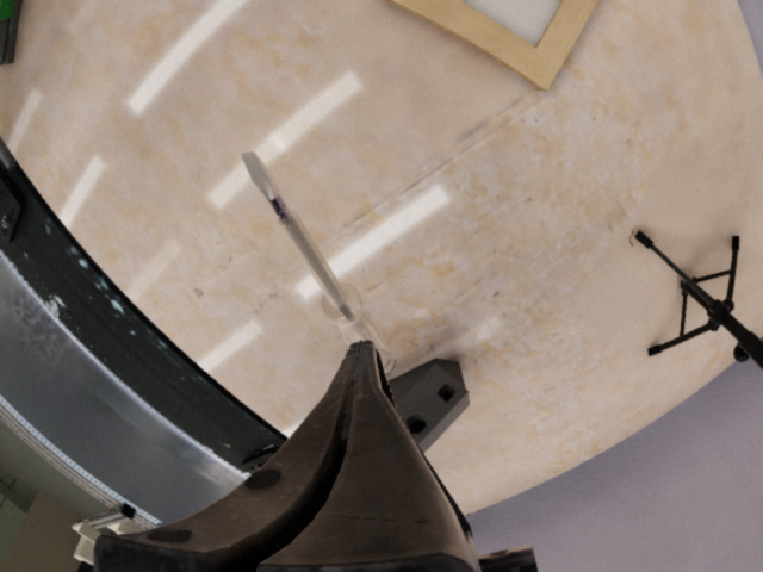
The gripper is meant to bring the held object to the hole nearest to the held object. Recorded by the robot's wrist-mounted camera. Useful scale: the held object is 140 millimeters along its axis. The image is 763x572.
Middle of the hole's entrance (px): [415, 424]
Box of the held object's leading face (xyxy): [370, 353, 394, 377]
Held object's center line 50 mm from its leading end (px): [357, 328]
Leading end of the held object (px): [382, 365]
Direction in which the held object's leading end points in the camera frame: [0.19, 0.47, 0.86]
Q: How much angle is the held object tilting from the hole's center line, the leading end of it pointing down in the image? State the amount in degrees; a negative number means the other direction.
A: -5
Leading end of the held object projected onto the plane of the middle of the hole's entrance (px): [418, 420]
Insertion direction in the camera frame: [0.24, 0.55, 0.80]
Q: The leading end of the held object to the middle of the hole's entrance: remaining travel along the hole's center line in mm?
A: Hard to tell from this far: roughly 110 to 142 mm. A closer look would help.
